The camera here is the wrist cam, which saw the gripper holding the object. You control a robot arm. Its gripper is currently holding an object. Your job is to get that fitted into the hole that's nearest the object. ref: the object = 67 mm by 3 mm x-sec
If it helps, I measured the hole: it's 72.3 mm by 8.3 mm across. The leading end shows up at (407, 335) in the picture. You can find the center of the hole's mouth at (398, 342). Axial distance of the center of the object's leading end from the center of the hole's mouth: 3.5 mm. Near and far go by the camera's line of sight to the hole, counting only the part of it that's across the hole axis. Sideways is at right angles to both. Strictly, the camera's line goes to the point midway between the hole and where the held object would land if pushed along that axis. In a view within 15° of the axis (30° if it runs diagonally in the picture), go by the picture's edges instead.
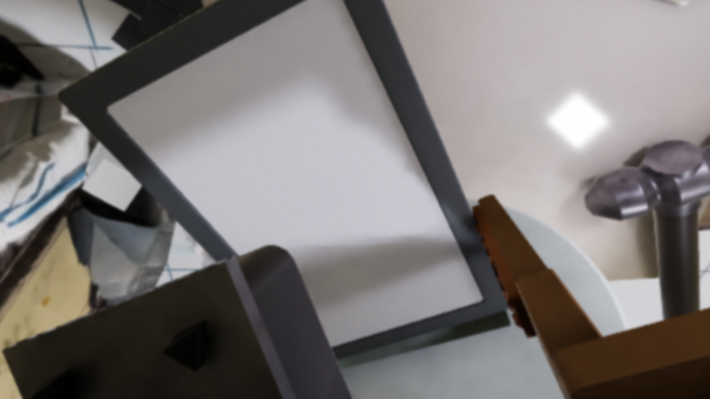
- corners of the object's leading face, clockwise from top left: (318, 358), (506, 301), (510, 309), (318, 366)
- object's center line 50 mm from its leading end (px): (340, 236)
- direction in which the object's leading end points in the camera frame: [0.45, 0.71, 0.54]
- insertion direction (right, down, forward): [0.45, 0.71, 0.55]
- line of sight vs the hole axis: 36 deg
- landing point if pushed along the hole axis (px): (411, 340)
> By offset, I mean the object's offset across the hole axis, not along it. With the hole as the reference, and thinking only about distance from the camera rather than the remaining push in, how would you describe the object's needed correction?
Further from the camera
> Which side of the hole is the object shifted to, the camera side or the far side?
The camera side, 2 mm.
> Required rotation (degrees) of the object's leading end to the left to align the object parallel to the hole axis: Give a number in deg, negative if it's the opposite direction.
0
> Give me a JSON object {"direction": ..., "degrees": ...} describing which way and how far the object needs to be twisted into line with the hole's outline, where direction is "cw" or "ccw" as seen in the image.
{"direction": "cw", "degrees": 2}
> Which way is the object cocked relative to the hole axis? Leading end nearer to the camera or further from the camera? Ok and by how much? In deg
0 deg
